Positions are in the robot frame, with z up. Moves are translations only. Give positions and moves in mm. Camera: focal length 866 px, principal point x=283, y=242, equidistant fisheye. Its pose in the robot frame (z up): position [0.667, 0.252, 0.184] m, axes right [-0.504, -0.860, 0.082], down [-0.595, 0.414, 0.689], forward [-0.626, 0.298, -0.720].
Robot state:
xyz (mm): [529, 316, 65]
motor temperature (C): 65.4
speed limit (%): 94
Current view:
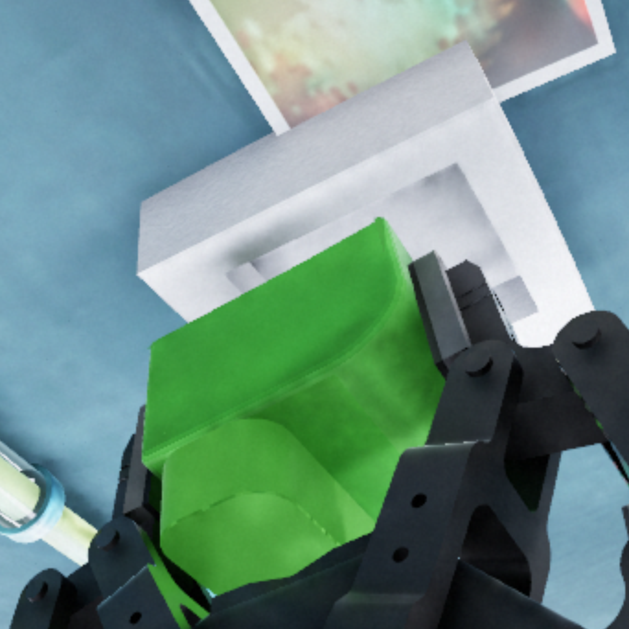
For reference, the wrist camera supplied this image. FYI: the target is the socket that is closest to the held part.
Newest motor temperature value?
65.4 C
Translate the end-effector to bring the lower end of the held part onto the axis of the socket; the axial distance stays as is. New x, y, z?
[514, 301, 65]
